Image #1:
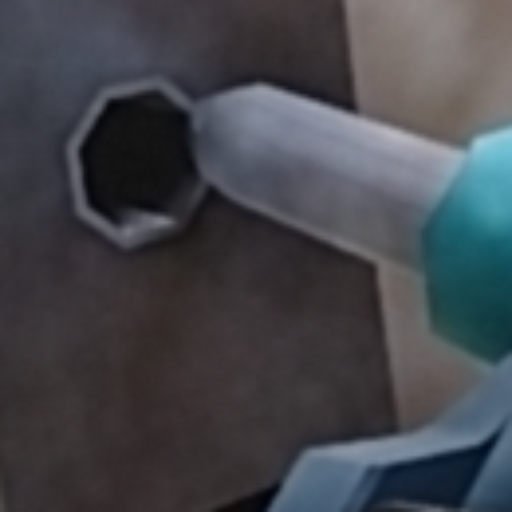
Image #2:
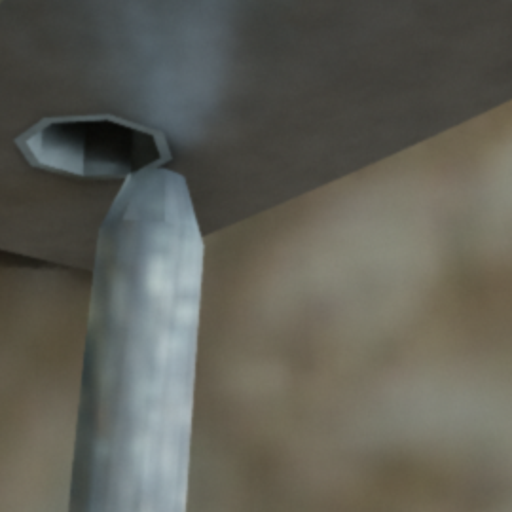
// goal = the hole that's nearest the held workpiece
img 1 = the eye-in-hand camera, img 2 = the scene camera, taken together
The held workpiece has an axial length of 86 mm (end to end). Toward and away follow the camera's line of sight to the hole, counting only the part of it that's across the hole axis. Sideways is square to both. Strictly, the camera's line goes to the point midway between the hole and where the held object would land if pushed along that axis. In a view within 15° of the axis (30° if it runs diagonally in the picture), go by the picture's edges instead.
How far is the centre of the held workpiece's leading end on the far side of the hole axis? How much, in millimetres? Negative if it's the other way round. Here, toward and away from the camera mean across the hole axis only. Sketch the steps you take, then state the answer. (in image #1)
Image #1: leading end at (209, 127), hole at (142, 161)
Image #2: leading end at (158, 177), hole at (94, 149)
Let g be the gap along the axis, d the offset away from image #1's camera, and s the offset downward in image #1
s ≈ -4.3 mm
In image #1 it looks 4.6 mm out along the axis: 0.55 g + 0.84 d + 0.02 s = 4.6
In image #2 it looks 2.2 mm out along the axis: 0.91 g + 0.35 d + 0.23 s = 2.2
Solving: g = 1.8 mm, d = 4.4 mm
=> 4.4
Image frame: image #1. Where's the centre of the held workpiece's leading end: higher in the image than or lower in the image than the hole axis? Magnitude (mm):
4.3 mm higher
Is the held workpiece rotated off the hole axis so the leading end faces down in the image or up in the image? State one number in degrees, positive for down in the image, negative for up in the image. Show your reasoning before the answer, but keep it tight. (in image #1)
Leading end at (209, 127)
30 mm back along its center line: (425, 210)
If it were straight, that would be at (445, 181)
The difference has a component of 33.1 px down in the image
At about 13.9 px/mm, that's 33.1 / 13.9 = 2.4 mm
Its rear end leans asin(2.4 / 30) = 5° that way, so its leading end points up in the image
=> -5
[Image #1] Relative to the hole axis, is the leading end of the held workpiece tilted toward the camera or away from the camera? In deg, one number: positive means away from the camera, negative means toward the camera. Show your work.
If it were straight, the held workpiece would be seen about 35° from end-on
It's seen about 33° from end-on
Its rear end leans 35 - 33 = 2° toward the camera, so its leading end points away from the camera
=> 2
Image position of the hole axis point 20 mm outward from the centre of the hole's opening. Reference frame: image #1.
(284, 202)
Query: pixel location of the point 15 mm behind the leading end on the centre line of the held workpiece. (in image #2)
(142, 335)
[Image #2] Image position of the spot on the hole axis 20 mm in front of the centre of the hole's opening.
(87, 366)
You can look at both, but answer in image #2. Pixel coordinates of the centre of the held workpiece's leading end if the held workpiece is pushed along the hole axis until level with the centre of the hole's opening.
(158, 159)
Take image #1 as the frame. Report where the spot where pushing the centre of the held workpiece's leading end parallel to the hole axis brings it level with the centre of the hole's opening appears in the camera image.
(197, 124)
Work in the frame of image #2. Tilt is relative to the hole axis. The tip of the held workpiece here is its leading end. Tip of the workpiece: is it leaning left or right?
Right.
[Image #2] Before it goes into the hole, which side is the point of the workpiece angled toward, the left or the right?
It's angled toward the right.
